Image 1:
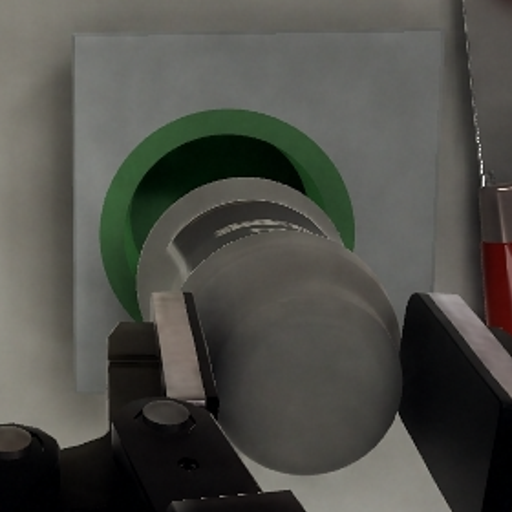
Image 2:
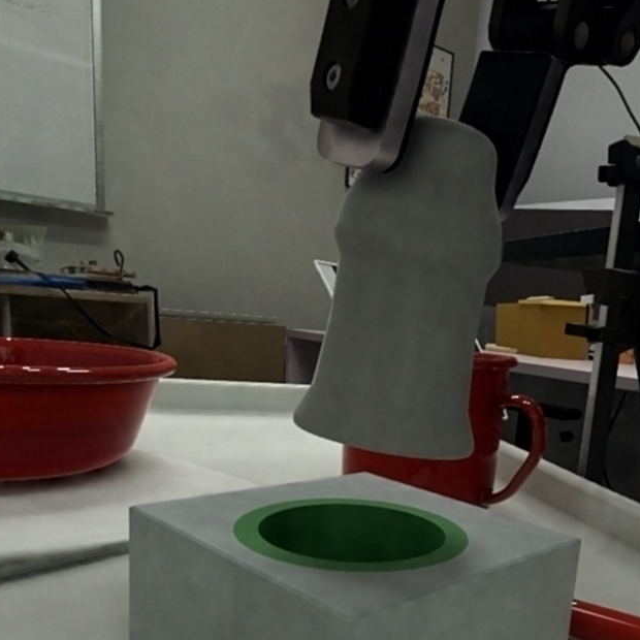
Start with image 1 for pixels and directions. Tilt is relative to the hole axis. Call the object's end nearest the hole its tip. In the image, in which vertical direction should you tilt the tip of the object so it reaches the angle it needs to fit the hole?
Down
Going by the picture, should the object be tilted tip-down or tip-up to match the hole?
tip-down
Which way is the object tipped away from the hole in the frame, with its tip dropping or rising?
rising
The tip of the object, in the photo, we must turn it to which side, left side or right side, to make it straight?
right
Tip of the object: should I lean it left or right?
Right.
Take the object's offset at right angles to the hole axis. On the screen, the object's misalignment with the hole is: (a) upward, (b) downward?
(b) downward
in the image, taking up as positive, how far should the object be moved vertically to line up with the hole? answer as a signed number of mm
+6.1 mm
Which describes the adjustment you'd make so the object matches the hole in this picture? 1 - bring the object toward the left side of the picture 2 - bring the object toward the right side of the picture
1
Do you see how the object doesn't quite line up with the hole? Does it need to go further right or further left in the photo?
It needs to go further left.
